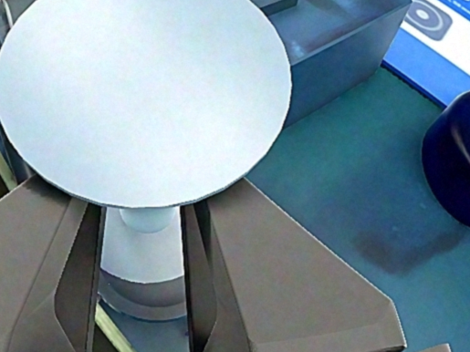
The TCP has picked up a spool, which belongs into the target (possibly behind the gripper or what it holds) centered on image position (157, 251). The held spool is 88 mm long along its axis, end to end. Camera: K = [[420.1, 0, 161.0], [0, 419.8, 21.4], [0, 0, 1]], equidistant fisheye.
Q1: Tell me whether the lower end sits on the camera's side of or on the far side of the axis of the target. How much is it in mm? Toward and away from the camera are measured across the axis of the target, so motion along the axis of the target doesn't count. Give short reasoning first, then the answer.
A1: Lower end at (147, 208), target at (157, 251)
Gap along the axis ≈ 79.5 mm
Pushed straight in, it lands at (147, 262)
Its miss has a component of 11.5 px towards the camera
Scale that way ≈ 1.74 px/mm
Offset = 11.5 / 1.74 = 6.6 mm
Answer: camera's side, 6.6 mm
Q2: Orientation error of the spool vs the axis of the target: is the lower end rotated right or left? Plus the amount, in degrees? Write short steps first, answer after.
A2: Lower end at (147, 208)
50 mm back along its center line: (146, 151)
If it were straight, that would be at (148, 138)
The difference has a component of 1.0 px left
At about 3.85 px/mm, that's 1.0 / 3.85 = 0.3 mm
Its top leans asin(0.3 / 50) = 0° that way
Answer: 0 degrees
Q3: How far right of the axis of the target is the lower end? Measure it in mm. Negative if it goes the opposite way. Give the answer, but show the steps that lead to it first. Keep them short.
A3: Lower end at (147, 208), target at (157, 251)
Gap along the axis ≈ 79.5 mm
Pushed straight in, it lands at (147, 262)
Its miss has a component of 9.5 px left
Scale that way ≈ 1.9 px/mm
Offset = 9.5 / 1.9 = 5.0 mm
Answer: -5.0
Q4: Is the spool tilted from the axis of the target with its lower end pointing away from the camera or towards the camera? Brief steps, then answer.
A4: Lower end at (147, 208)
50 mm back along its center line: (146, 151)
If it were straight, that would be at (148, 138)
The difference has a component of 13.1 px towards the camera
At about 3.26 px/mm, that's 13.1 / 3.26 = 4.0 mm
Its top leans asin(4.0 / 50) = 5° that way, so its lower end points away from the camera
Answer: away
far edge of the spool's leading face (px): (151, 141)
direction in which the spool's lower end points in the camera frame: [-0.02, 0.68, 0.73]
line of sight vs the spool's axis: 17 degrees
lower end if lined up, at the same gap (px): (162, 193)
